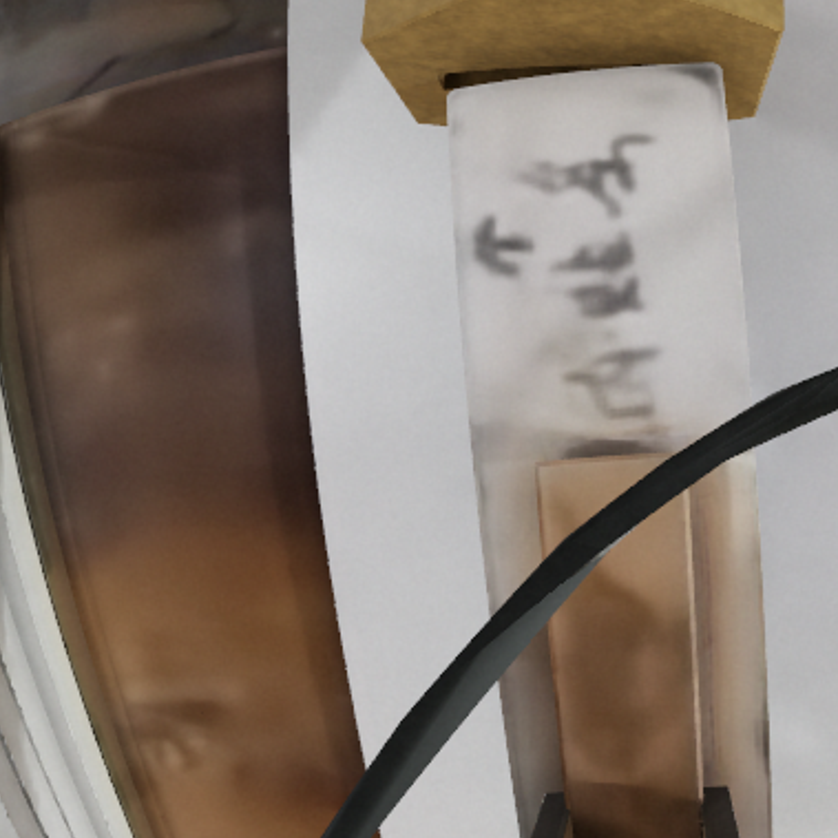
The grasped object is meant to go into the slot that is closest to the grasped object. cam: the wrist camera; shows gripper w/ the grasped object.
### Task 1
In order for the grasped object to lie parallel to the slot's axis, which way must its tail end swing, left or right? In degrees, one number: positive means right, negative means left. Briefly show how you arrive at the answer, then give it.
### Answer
Leading end at (583, 75)
50 mm back along its center line: (597, 279)
If it were straight, that would be at (577, 280)
The difference has a component of 20.0 px right
At about 4.83 px/mm, that's 20.0 / 4.83 = 4.1 mm
Its tail end leans asin(4.1 / 50) = 5° that way, so its leading end points left
=> -5

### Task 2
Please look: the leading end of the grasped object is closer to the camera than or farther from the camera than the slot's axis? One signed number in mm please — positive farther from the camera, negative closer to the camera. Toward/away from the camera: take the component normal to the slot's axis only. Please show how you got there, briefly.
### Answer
Leading end at (583, 75), slot at (577, 73)
Gap along the axis ≈ 4.7 mm
Pushed straight in, it lands at (584, 57)
Its miss has a component of 16.1 px closer to the camera
Scale that way ≈ 1.87 px/mm
Offset = 16.1 / 1.87 = 8.6 mm
=> -8.6

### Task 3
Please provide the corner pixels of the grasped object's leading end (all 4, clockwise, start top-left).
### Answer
(447, 88), (720, 62), (719, 72), (453, 97)

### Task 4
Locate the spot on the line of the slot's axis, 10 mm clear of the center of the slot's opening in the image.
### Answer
(575, 109)
